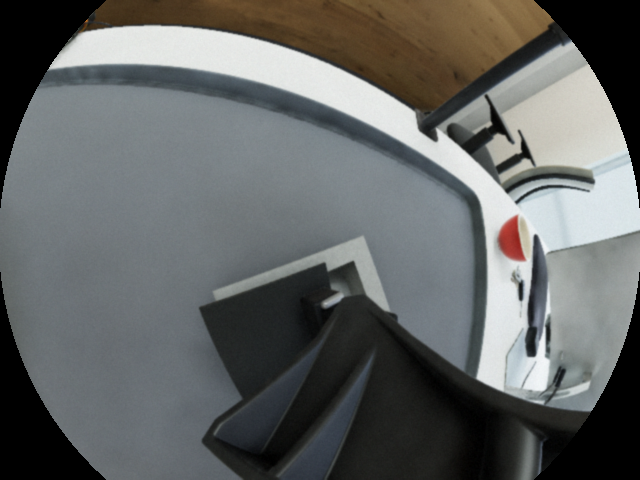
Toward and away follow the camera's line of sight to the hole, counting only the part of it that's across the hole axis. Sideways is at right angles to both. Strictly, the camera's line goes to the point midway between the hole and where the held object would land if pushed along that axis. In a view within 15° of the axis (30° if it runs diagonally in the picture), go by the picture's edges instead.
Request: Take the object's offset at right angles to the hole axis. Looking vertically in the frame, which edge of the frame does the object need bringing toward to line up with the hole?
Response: The top edge
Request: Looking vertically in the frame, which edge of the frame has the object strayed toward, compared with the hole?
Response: The bottom edge
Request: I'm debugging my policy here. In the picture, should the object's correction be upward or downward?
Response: Upward
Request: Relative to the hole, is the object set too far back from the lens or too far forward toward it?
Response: Too far forward toward the lens, 24.7 mm.
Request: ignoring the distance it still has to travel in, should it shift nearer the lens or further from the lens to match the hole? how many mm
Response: further from the lens, 24.7 mm
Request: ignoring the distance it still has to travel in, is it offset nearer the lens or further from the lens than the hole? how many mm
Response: nearer the lens, 24.7 mm
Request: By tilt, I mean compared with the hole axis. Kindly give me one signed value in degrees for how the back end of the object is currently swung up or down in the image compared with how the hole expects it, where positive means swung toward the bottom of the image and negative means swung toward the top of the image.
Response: +3°
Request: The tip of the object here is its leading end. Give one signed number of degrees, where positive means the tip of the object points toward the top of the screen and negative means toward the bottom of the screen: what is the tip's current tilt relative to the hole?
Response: 3
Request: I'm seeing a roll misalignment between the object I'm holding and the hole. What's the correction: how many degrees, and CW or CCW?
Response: 2° CCW
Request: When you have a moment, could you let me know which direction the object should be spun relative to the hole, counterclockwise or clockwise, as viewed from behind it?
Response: Counterclockwise
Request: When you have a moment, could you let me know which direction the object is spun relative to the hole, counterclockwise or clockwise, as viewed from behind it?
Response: Clockwise
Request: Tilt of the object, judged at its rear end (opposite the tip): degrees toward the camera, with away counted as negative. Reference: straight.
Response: -15°
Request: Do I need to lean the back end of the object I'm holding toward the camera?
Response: Yes.
